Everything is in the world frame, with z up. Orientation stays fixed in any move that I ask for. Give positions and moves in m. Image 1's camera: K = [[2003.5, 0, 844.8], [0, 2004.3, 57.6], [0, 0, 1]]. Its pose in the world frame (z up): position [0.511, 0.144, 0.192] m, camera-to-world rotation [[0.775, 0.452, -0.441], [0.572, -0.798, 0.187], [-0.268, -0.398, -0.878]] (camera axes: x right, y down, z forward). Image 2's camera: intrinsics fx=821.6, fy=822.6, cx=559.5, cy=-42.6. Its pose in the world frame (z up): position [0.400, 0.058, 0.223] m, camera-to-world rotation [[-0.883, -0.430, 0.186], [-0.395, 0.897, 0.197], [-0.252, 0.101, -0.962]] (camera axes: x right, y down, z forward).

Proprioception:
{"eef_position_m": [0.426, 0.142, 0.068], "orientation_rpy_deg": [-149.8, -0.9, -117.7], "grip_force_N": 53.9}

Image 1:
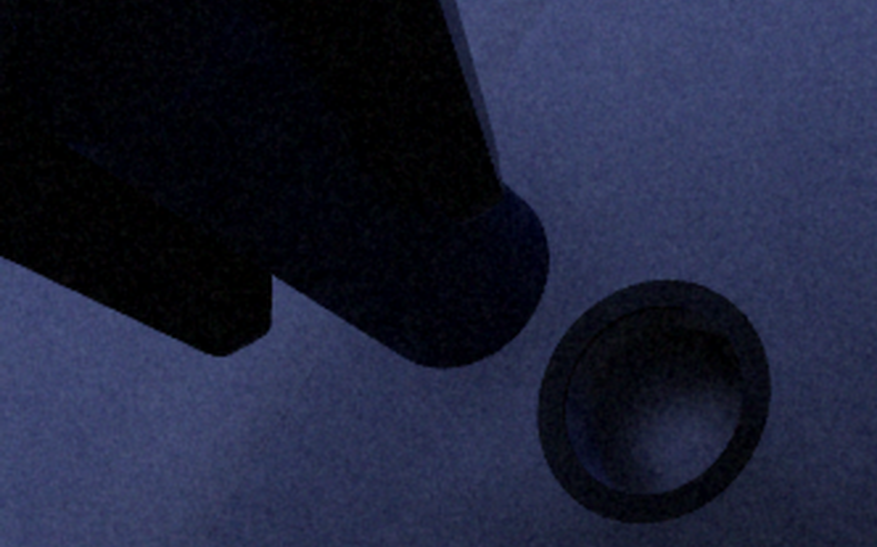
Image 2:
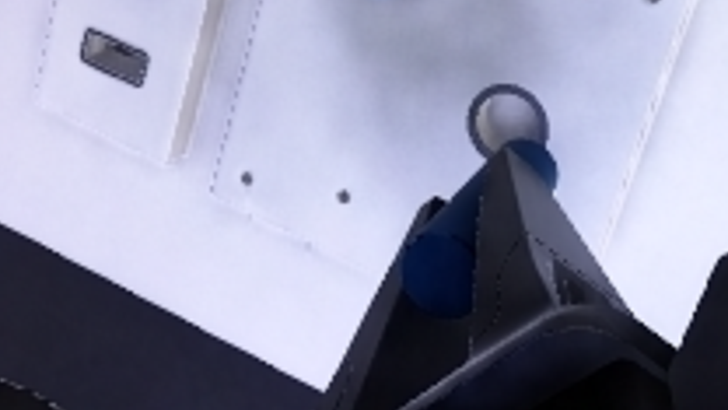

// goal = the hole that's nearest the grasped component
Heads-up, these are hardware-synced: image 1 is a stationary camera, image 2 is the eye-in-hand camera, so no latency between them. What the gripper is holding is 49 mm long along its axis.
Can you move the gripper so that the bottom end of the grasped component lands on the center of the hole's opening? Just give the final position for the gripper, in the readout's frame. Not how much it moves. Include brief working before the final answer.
Now at [0.426, 0.142, 0.068]
Move by [0.011, 0.001, -0.020]
x: 0.426 + 0.011 = 0.437
y: 0.142 + 0.001 = 0.143
z: 0.068 - 0.020 = 0.048
Final answer: [0.437, 0.143, 0.048]
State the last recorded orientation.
[-149.8, -0.9, -117.7]
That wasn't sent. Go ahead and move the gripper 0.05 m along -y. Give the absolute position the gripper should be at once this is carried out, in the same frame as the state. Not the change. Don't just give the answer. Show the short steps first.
Now at [0.426, 0.142, 0.068]
Move by [0.000, -0.050, 0.000]
x: 0.426 + 0.000 = 0.426
y: 0.142 - 0.050 = 0.092
z: 0.068 + 0.000 = 0.068
Final answer: [0.426, 0.092, 0.068]
